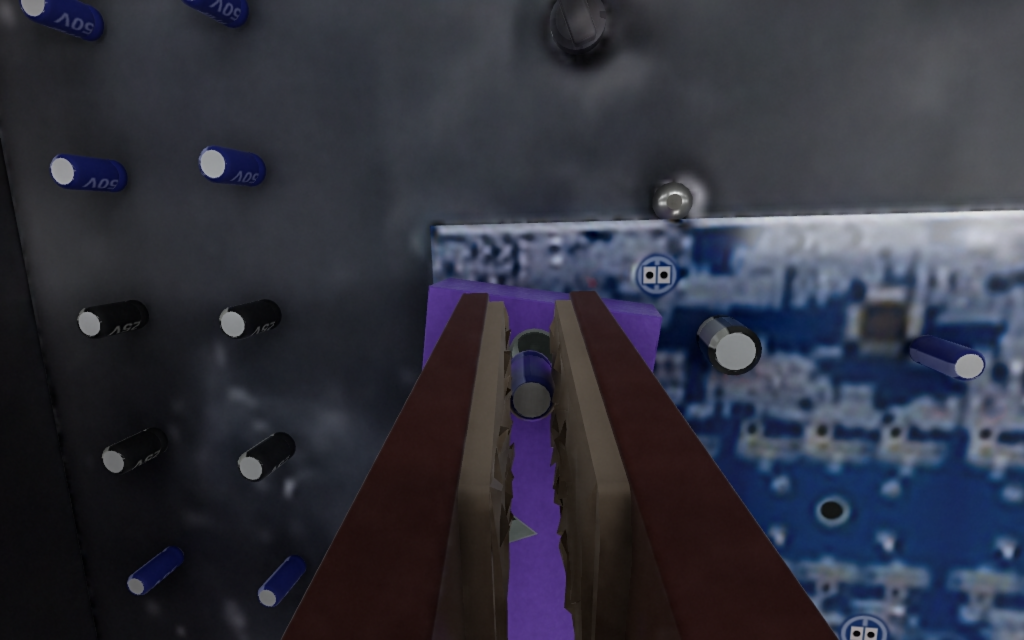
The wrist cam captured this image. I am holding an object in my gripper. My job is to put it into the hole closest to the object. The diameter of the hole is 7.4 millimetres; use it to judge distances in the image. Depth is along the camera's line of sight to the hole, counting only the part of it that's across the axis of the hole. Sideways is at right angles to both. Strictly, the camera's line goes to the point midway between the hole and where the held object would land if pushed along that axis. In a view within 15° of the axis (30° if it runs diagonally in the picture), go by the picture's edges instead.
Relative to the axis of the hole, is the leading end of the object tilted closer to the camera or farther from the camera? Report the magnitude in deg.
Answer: 0°

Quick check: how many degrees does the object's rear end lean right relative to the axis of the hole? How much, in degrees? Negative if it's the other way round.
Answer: 9

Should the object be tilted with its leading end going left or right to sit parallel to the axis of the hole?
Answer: Right

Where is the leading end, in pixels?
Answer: (529,370)

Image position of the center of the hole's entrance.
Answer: (535,354)

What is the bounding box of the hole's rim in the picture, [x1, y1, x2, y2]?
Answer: [512, 331, 558, 377]

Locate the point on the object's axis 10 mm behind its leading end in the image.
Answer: (531,397)

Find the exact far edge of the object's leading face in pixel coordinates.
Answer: (521,389)

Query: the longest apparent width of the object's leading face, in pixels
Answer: 44

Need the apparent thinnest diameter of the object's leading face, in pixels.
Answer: 41

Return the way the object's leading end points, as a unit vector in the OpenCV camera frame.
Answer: [0.01, -0.25, 0.97]

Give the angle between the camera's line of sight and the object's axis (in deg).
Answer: 20

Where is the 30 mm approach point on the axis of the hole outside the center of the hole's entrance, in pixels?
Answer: (504,426)

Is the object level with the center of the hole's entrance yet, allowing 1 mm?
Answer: No

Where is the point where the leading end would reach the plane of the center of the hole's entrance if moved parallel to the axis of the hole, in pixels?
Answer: (536,354)
